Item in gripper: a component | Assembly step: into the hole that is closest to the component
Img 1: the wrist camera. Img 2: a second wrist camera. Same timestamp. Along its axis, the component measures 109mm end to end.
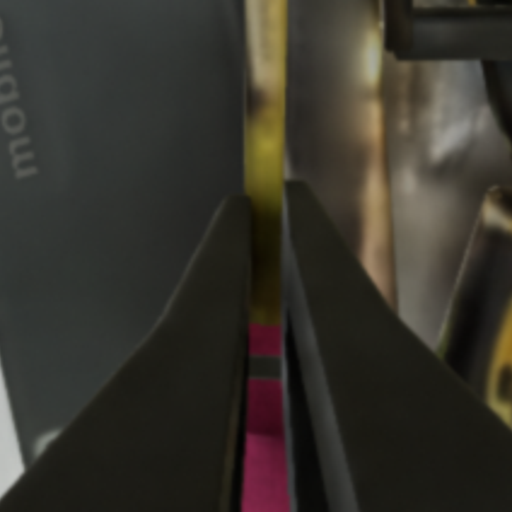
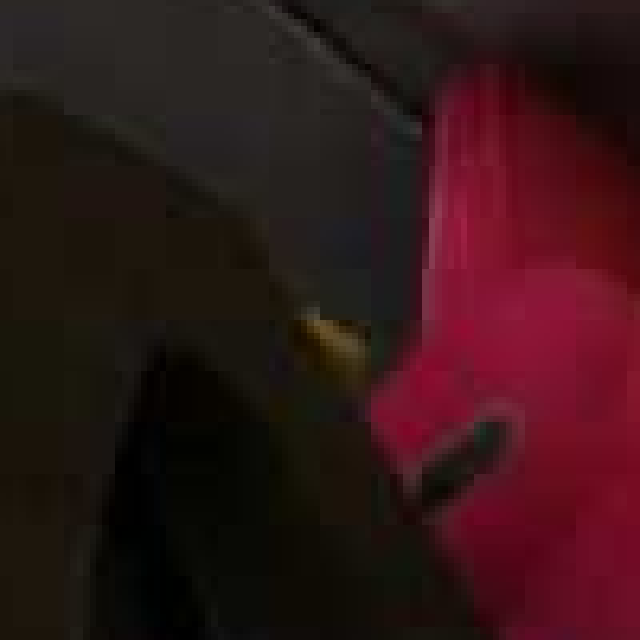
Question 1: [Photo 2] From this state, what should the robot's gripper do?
Tilt the component's tail end 2.2° away from the camera, pivoting on its leading end. Then push it straight in.
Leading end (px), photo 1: (264,319)
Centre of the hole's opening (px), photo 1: (265,367)
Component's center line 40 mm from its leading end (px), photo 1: (270,62)
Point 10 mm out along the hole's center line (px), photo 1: (267,308)
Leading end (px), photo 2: (331,385)
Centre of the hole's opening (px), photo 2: (462,465)
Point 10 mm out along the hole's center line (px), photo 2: (307,359)
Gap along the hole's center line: 0.82 cm
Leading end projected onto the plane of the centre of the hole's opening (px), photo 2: (458,471)
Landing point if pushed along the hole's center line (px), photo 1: (263,368)
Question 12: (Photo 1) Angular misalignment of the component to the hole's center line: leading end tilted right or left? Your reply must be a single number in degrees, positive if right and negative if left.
0.2
